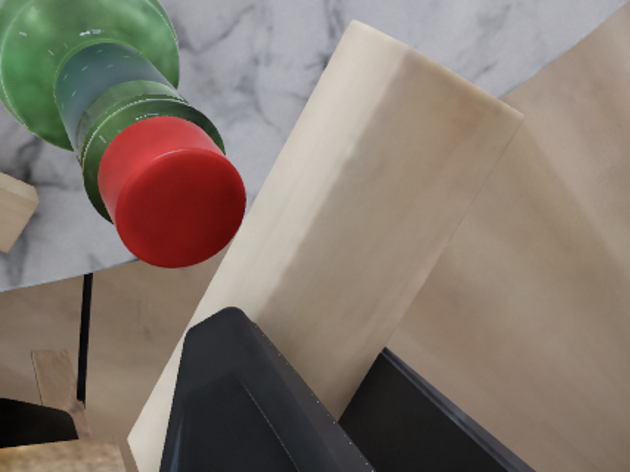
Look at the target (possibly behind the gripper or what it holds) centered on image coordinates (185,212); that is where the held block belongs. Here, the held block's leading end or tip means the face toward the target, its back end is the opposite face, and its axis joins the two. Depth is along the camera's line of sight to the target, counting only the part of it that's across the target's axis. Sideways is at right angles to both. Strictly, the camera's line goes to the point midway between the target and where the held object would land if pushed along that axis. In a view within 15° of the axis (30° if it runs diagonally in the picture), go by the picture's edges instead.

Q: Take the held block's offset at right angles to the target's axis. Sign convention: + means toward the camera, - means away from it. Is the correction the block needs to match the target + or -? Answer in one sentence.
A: The correction is +.
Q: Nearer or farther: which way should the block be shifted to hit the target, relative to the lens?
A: Nearer
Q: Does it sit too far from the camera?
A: Yes.
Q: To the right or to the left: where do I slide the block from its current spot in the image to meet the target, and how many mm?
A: To the left, 9.4 mm
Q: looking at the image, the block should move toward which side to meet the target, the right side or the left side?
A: the left side
